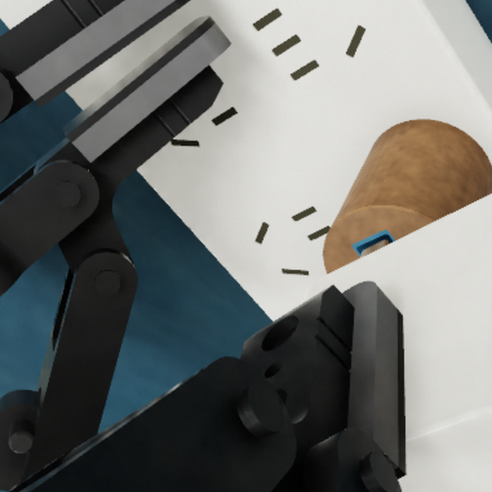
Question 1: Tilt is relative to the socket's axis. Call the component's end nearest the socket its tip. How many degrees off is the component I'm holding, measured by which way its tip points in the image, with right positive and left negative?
-4°

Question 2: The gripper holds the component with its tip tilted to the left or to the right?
The tip is tilted to the left.

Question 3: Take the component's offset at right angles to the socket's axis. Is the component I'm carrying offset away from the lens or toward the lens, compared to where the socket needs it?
It's offset toward the lens.

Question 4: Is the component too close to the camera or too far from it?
Too close
